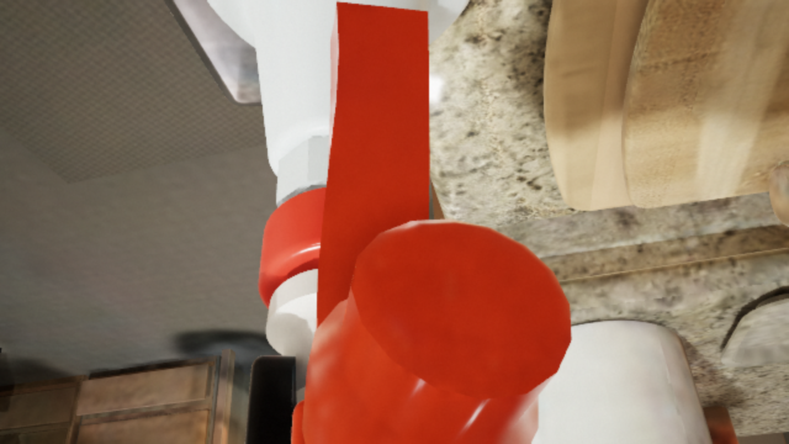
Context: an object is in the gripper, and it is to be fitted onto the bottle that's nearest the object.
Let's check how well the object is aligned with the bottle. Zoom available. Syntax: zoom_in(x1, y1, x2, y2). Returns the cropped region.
zoom_in(150, 44, 550, 444)
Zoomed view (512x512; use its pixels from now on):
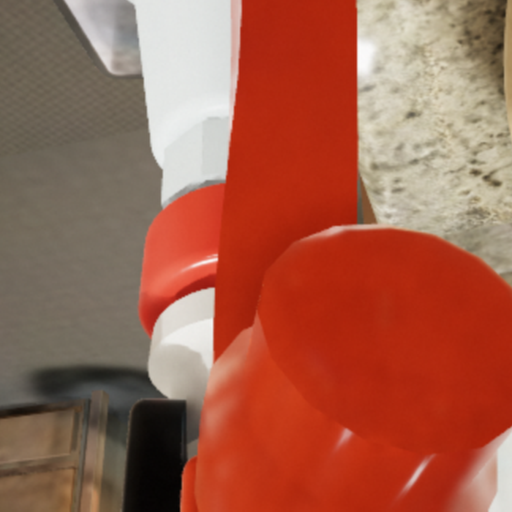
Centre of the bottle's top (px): x=241, y=217
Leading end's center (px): x=243, y=252
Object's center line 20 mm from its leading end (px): x=243, y=349
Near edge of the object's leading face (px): x=243, y=181
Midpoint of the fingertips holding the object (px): x=239, y=438
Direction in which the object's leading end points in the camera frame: [-0.06, -0.73, 0.69]
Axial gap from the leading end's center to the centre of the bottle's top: 5.2 mm
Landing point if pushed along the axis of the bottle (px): x=243, y=226
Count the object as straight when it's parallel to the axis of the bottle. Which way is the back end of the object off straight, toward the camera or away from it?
Toward the camera, by 11°.
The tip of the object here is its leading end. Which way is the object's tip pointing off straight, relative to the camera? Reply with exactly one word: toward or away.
away
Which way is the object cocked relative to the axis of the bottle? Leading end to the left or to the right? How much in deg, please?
0 degrees
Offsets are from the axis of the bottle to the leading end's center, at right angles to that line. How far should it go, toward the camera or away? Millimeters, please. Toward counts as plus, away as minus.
+2.8 mm
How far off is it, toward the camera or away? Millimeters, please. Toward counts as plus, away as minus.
-2.8 mm
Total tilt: 11 degrees
